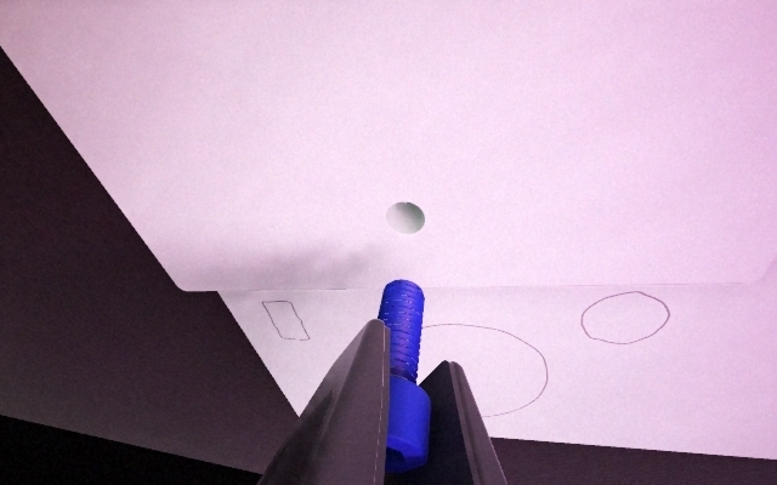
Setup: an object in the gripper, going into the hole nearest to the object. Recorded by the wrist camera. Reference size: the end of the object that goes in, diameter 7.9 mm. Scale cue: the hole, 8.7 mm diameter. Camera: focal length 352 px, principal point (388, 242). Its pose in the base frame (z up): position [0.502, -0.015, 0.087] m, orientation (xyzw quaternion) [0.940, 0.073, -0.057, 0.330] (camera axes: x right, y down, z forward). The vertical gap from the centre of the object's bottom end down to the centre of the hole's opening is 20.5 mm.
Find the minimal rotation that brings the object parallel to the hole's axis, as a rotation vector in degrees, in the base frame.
[-1, 0, 0]
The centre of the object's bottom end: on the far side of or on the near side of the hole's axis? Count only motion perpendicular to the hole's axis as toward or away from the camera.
Far side
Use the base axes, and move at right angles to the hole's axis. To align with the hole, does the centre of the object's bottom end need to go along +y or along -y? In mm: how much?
+y, 3 mm
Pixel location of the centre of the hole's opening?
(405, 218)
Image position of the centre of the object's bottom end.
(403, 294)
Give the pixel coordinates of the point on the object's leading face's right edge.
(424, 298)
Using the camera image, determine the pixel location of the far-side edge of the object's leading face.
(401, 308)
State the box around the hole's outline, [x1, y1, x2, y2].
[386, 202, 424, 234]
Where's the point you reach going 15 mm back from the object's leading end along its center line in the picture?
(392, 365)
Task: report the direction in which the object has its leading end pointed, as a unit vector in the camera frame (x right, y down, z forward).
[0.15, -0.63, 0.77]
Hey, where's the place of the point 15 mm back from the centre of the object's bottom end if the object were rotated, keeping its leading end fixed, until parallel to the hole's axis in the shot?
(392, 364)
